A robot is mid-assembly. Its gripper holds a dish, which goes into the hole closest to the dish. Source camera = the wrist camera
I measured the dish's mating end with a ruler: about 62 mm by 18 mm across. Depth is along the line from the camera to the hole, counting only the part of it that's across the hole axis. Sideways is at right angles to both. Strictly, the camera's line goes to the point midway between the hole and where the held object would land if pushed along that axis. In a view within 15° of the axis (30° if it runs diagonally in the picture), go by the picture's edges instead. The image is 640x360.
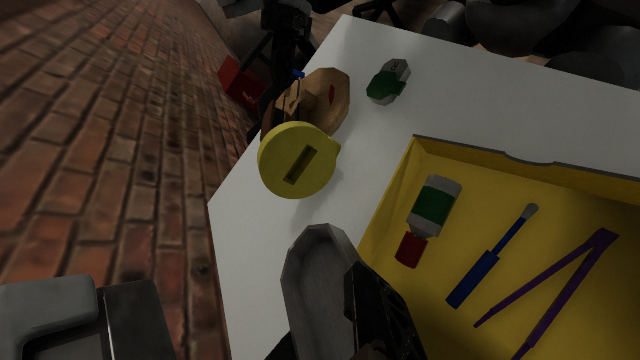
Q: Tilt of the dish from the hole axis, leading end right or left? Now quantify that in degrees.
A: right, 0.8°

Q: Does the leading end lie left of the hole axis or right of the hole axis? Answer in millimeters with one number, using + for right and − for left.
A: -32.3

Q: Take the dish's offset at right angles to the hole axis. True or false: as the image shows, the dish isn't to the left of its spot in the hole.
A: False
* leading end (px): [305, 240]
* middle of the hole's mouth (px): [300, 165]
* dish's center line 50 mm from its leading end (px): [326, 292]
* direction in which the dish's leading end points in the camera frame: [-0.32, -0.46, 0.83]

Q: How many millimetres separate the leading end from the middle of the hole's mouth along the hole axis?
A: Unclear at this size: probably 125 to 158 mm. A closer look would help.
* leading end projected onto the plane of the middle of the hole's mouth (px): [276, 169]
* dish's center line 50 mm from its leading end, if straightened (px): [327, 292]
